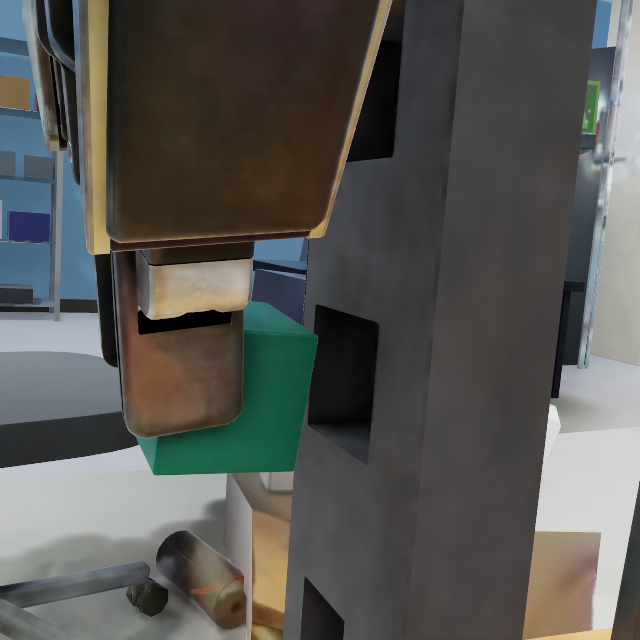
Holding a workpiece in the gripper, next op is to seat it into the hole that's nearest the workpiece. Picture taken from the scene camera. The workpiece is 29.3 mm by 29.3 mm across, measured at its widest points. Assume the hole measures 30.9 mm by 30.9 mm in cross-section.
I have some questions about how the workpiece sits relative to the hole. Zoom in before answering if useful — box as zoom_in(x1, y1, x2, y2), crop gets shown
zoom_in(150, 240, 480, 570)
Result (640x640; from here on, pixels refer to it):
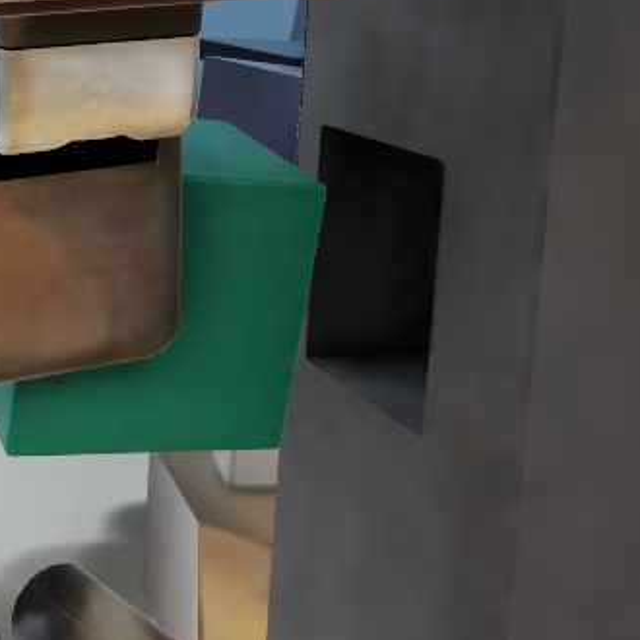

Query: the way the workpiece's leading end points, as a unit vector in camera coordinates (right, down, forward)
[0.89, 0.07, 0.45]

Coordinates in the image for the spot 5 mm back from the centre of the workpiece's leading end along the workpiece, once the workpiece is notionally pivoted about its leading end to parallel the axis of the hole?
(212, 277)

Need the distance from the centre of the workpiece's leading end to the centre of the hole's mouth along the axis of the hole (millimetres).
15

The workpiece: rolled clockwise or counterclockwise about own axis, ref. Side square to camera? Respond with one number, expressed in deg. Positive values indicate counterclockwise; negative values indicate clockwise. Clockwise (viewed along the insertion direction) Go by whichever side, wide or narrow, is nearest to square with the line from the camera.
-18

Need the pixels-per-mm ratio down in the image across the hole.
8.5

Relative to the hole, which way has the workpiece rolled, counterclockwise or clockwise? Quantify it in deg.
6 deg clockwise

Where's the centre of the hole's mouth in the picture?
(368, 269)

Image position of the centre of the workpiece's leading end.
(253, 275)

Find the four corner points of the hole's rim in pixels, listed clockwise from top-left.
(321, 123), (445, 161), (422, 438), (305, 358)

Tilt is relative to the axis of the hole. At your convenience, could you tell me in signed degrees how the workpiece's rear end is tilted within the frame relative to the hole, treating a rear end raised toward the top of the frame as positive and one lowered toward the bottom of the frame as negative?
+4°

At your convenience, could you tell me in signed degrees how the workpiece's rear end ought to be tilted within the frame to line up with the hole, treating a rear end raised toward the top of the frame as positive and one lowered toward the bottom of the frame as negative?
-4°

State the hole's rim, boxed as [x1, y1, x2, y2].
[305, 123, 445, 438]

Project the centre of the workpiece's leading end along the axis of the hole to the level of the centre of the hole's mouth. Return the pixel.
(368, 270)

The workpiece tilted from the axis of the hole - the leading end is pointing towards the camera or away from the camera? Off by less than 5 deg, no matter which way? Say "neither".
neither
